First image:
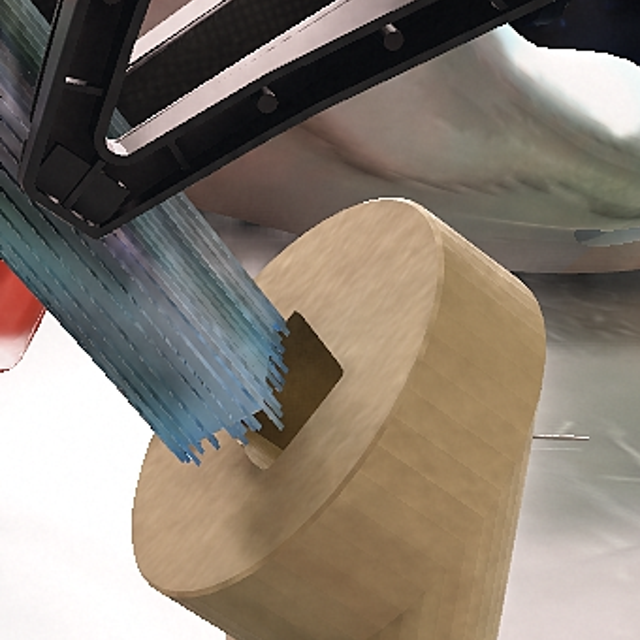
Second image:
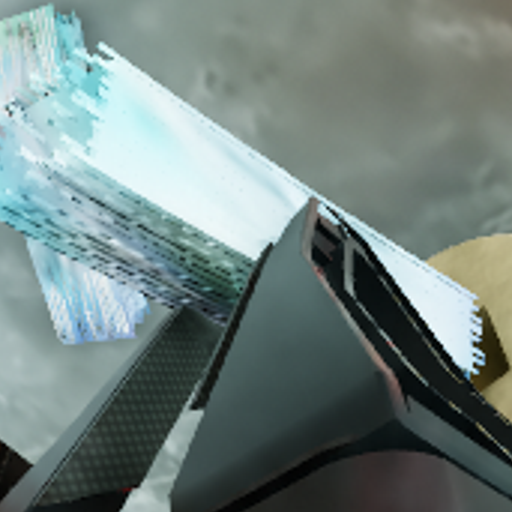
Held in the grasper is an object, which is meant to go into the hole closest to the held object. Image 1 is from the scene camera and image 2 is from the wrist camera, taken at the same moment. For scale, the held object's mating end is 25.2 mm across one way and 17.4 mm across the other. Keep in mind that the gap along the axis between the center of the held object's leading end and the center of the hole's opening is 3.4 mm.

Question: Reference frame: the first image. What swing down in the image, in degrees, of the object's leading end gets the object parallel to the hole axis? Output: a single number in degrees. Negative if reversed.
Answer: -15

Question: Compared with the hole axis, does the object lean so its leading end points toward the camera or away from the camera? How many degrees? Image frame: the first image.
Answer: Away, 2 degrees

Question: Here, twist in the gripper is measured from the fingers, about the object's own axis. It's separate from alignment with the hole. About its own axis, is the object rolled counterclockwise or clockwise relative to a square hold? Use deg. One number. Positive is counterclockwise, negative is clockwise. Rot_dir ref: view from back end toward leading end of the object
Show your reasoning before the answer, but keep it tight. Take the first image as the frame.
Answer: Across its leading end, its midline runs from (194, 429) to (291, 378)
Square in the fingers, that would run from (195, 440) to (289, 367)
So it's rolled about 22° clockwise
Final answer: -22

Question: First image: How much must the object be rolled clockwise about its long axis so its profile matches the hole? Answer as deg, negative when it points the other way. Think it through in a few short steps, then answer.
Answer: Across its leading end, its midline runs from (194, 429) to (291, 378)
Matched to the hole, that would run from (195, 440) to (289, 367)
So it's rolled about 23° clockwise
Final answer: -23

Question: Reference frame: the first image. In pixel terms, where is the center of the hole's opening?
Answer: (279, 390)

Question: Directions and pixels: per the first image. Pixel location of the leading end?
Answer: (242, 404)

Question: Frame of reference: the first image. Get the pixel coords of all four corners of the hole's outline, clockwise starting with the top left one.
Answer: (295, 307), (346, 372), (262, 478), (216, 407)

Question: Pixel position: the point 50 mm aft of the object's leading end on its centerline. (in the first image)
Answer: (32, 151)

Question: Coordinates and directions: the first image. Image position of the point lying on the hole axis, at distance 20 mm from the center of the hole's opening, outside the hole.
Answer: (174, 318)

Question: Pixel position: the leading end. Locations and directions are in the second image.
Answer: (429, 350)

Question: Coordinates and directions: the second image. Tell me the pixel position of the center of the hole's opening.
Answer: (445, 373)

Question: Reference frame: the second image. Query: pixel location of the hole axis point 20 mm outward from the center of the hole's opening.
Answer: (383, 328)

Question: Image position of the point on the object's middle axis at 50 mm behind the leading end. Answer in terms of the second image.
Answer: (267, 267)

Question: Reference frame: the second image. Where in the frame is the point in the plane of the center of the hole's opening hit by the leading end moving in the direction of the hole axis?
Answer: (438, 358)

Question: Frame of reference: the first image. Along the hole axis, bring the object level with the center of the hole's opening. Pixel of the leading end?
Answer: (259, 415)
